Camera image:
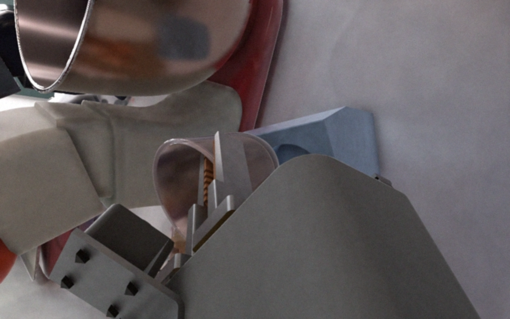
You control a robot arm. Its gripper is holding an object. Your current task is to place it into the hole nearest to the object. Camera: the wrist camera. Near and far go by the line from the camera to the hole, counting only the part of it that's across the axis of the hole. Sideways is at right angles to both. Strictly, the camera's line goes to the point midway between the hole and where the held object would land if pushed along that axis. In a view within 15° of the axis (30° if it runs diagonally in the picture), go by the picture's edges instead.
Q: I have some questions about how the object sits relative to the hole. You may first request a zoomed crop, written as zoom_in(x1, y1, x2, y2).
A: zoom_in(140, 10, 370, 240)
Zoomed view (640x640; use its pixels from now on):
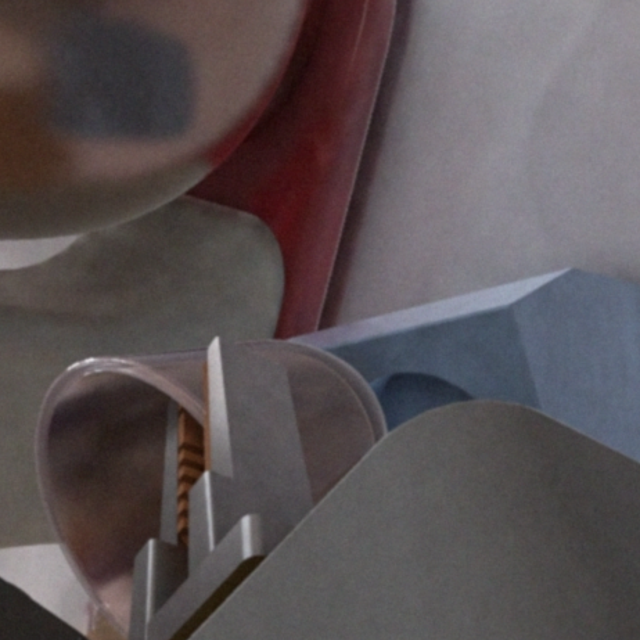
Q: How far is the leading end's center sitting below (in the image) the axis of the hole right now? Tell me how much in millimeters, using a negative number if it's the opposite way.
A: -25.1
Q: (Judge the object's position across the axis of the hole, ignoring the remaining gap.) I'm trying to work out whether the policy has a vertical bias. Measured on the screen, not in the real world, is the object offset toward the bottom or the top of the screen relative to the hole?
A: Top
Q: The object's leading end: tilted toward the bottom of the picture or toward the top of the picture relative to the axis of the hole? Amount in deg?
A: 0°
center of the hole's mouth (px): (425, 468)
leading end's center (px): (324, 422)
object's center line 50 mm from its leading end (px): (187, 502)
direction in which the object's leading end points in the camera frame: [0.60, -0.34, 0.73]
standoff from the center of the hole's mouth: 22.2 mm
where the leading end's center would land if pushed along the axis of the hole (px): (372, 393)
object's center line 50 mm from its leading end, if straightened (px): (188, 503)
